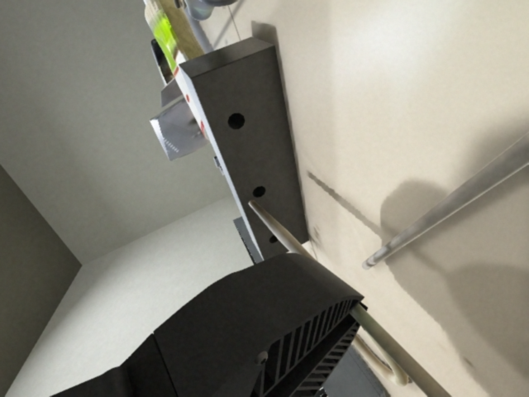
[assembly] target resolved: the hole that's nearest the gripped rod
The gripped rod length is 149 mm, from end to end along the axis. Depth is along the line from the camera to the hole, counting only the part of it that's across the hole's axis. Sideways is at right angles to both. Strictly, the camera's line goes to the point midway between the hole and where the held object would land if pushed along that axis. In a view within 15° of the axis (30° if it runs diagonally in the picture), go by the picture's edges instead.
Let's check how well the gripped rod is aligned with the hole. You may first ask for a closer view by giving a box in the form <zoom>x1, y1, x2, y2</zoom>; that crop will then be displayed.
<zoom>190, 150, 290, 250</zoom>
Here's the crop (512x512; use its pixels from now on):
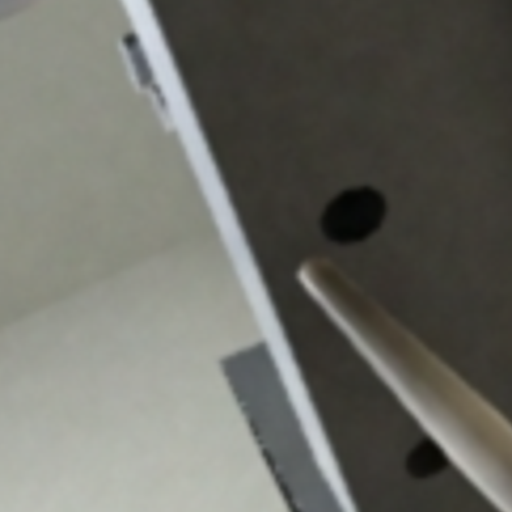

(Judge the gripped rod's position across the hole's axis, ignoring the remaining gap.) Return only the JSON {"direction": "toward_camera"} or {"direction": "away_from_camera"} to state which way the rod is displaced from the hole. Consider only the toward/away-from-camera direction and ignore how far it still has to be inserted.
{"direction": "toward_camera"}

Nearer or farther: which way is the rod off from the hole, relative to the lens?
Nearer

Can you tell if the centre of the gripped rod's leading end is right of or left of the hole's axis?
left

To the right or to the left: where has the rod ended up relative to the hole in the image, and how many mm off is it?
To the left, 7.9 mm

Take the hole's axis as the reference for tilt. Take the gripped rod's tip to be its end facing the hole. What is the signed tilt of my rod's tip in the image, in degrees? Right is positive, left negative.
-7°

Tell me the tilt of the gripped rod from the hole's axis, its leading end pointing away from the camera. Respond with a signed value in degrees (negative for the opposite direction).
5

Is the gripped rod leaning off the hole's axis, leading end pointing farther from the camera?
yes

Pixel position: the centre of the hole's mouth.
(354, 215)

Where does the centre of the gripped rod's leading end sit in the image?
(314, 271)

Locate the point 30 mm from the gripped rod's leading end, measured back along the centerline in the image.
(441, 402)

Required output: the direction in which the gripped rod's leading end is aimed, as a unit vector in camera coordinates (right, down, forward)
[-0.47, -0.44, 0.77]

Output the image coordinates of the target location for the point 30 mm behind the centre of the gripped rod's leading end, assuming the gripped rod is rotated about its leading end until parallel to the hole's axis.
(422, 438)

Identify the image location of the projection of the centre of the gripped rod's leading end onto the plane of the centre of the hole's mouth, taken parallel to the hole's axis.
(283, 223)
